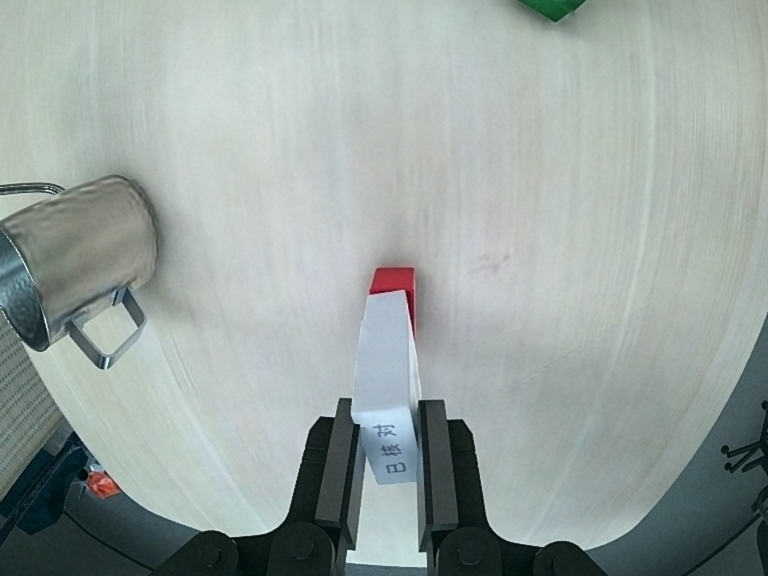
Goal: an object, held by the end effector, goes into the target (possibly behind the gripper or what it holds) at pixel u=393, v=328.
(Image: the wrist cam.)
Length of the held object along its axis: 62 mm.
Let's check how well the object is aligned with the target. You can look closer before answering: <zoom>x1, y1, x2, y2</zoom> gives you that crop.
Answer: <zoom>240, 240, 470, 470</zoom>
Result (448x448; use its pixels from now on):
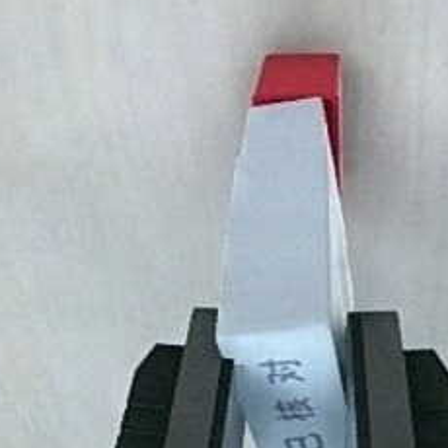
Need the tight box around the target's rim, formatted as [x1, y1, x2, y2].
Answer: [256, 97, 335, 238]
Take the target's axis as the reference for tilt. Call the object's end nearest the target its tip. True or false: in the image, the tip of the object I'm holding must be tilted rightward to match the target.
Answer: True
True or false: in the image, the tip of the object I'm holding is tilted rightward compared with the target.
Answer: False
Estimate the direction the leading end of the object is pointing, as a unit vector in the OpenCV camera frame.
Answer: [0.03, -0.43, 0.90]
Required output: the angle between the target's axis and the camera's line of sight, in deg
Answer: 33
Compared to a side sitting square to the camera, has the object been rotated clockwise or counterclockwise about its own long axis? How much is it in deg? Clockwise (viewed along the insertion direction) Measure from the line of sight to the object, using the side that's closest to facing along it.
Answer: 11° counterclockwise
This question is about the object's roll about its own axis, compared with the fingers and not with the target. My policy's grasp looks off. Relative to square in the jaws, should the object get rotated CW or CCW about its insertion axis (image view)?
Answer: CW
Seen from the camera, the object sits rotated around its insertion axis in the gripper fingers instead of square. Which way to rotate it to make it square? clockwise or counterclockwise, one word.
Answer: clockwise
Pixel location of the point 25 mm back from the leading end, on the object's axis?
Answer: (298, 249)
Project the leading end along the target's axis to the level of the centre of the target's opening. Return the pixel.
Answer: (299, 172)
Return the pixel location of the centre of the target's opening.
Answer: (298, 172)
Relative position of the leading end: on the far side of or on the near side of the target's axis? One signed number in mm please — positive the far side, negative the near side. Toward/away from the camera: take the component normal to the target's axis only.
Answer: -0.1
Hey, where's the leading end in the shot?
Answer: (299, 174)
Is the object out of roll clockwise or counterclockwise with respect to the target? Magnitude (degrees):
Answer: 8° counterclockwise
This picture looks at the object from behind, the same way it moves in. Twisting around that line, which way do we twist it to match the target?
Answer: Clockwise.
